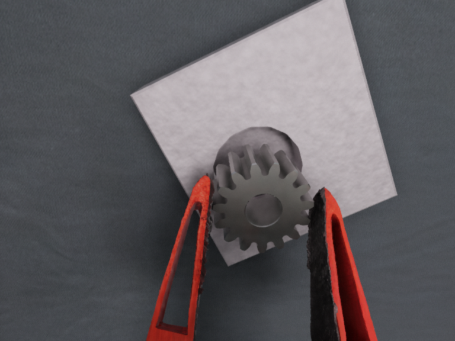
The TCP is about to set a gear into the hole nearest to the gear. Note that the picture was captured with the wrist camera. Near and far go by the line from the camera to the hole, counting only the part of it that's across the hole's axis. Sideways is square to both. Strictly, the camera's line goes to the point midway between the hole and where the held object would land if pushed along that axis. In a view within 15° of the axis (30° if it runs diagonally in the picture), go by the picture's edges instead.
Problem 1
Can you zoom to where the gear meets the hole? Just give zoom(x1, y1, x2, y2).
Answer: zoom(150, 80, 330, 260)
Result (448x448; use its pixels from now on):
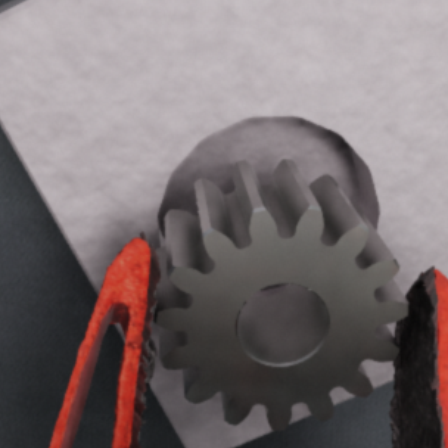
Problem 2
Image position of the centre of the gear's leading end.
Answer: (262, 261)
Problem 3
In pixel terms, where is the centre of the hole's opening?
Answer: (269, 224)
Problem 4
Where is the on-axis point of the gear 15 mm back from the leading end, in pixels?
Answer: (273, 296)
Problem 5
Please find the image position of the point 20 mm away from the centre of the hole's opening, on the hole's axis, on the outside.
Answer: (287, 266)
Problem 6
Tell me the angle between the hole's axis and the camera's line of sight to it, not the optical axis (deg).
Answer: 24
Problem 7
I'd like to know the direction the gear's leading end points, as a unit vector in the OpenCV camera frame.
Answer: [-0.05, -0.38, 0.92]
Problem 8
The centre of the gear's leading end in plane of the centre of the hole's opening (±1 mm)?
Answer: No
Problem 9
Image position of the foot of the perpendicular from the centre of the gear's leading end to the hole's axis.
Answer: (276, 240)
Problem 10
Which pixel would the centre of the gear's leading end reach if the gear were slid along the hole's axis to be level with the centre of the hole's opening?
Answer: (255, 244)
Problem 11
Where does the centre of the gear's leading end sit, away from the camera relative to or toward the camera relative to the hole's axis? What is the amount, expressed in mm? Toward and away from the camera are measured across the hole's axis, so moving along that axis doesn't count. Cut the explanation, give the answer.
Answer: 3 mm away
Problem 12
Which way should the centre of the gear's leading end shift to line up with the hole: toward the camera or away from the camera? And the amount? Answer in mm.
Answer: 3 mm toward
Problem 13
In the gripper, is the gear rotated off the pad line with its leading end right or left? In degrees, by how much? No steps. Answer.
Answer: 1 degree left
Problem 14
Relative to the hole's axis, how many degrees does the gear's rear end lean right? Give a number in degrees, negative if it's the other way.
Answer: -1
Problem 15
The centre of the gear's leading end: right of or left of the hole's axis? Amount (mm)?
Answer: 4 mm left
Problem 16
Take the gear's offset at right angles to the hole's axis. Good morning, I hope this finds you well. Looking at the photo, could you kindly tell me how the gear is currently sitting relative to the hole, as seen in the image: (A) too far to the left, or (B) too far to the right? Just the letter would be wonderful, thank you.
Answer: A
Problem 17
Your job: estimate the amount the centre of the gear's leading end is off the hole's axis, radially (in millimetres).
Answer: 5
